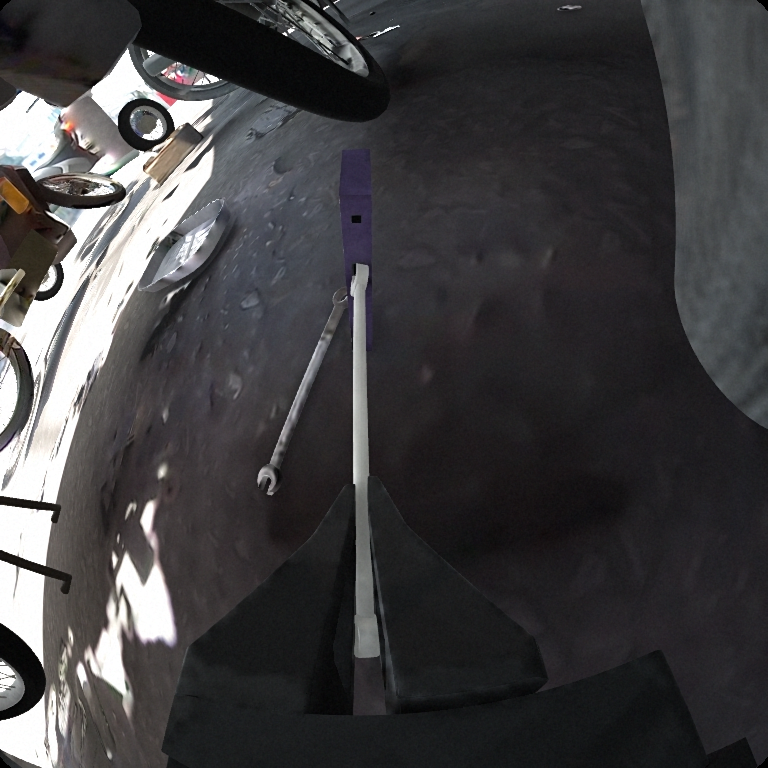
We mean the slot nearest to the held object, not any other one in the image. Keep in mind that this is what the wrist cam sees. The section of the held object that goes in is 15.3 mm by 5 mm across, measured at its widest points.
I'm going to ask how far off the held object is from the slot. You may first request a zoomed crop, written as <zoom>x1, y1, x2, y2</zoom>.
<zoom>280, 230, 450, 400</zoom>
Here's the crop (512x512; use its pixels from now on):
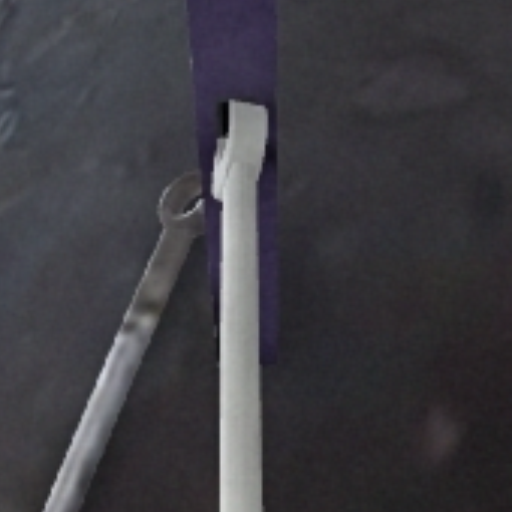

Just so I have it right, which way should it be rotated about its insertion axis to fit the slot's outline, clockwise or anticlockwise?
Anticlockwise

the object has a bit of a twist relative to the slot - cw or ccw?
cw

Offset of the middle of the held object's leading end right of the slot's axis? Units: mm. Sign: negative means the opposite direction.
0

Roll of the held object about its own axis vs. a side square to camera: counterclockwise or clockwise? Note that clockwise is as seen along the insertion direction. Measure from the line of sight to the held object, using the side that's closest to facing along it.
Clockwise

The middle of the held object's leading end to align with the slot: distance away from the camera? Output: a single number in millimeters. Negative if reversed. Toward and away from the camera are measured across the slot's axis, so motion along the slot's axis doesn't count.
5

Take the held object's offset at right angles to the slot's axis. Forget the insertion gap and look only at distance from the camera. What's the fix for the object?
Move it away from the camera.

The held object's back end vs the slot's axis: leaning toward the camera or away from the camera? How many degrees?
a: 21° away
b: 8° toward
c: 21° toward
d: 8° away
b

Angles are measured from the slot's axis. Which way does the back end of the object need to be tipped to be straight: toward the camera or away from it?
The back end needs to be tipped away from the camera.

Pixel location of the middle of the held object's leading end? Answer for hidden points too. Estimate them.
(239, 121)

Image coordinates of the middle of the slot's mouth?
(237, 136)

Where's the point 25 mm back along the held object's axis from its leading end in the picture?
(239, 230)

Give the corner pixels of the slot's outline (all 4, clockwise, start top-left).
(217, 102), (254, 101), (255, 168), (221, 169)

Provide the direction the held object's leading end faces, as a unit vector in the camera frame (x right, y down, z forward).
[-0.04, -0.83, 0.56]

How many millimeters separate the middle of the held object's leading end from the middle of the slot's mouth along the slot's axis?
1 mm

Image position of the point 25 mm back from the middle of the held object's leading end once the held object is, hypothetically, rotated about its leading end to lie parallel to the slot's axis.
(240, 247)

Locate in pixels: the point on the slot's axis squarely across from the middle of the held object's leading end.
(237, 141)

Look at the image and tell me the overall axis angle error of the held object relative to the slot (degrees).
8
